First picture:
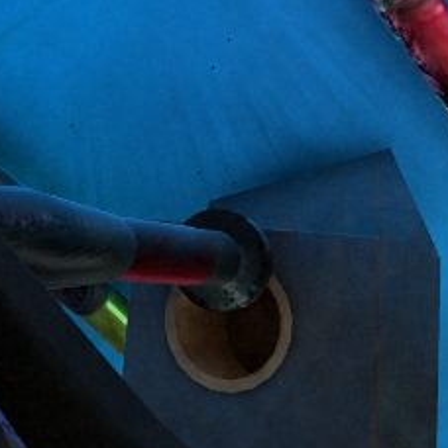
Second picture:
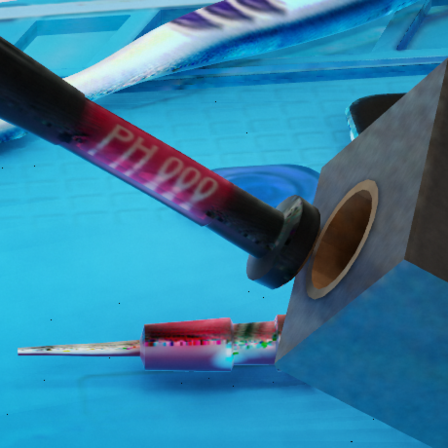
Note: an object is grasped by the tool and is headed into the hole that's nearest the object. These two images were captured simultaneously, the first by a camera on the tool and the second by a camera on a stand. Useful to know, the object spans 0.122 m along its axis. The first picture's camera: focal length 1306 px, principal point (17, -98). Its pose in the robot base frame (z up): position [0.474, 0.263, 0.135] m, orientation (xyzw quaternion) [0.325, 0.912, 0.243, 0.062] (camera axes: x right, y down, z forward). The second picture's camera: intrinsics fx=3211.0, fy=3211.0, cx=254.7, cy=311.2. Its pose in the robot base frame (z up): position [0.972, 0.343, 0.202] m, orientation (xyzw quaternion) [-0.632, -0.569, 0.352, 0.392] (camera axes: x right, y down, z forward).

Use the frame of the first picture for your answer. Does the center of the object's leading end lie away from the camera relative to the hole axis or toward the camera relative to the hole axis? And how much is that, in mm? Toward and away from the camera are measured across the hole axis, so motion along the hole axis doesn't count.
0.1 mm toward

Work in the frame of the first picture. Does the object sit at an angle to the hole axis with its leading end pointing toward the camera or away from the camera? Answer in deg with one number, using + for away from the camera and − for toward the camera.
1

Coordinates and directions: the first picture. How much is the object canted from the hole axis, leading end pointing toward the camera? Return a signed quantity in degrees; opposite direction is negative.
-1

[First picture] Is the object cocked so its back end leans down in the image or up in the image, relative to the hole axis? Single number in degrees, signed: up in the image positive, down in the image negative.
-3

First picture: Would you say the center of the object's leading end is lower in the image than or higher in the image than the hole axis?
higher

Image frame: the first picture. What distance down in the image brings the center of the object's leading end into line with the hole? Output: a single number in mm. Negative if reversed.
8.6
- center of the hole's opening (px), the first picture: (226, 320)
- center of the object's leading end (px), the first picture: (228, 260)
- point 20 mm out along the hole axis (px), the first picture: (171, 312)
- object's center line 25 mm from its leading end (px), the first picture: (160, 254)
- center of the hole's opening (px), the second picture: (341, 239)
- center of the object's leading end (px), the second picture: (296, 250)
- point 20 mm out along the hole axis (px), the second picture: (229, 179)
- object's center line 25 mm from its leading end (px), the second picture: (162, 171)
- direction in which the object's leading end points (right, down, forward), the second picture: [0.81, 0.47, 0.35]
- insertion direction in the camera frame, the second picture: [0.84, 0.44, 0.32]
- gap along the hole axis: 2.9 mm
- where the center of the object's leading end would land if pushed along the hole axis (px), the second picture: (313, 259)
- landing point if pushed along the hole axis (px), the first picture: (235, 261)
